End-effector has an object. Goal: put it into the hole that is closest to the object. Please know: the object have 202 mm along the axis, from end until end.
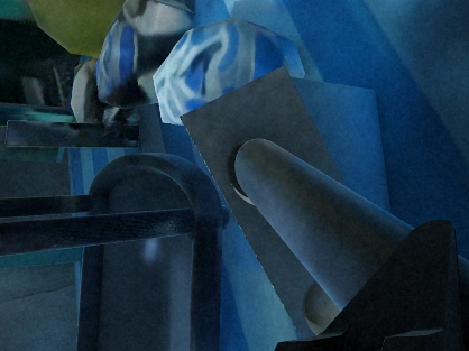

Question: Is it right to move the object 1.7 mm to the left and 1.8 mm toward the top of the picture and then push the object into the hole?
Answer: Not yet. That move goes the wrong way. Swing the object's tail end 7° to the left and 7° toward the top of the picture, pivoting on its leading end. Move the object 1.7 mm to the left and 1.8 mm toward the bottom of the picture. Then guide it straight in.
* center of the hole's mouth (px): [257, 173]
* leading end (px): [265, 172]
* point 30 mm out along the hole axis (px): [265, 180]
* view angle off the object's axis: 19°
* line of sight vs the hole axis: 9°

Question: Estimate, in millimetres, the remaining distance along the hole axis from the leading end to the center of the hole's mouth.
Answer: Unclear when looking along the axis: about 8 to 31 mm. A look from the side would help.
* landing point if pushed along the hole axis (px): [260, 169]
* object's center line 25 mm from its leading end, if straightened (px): [273, 179]
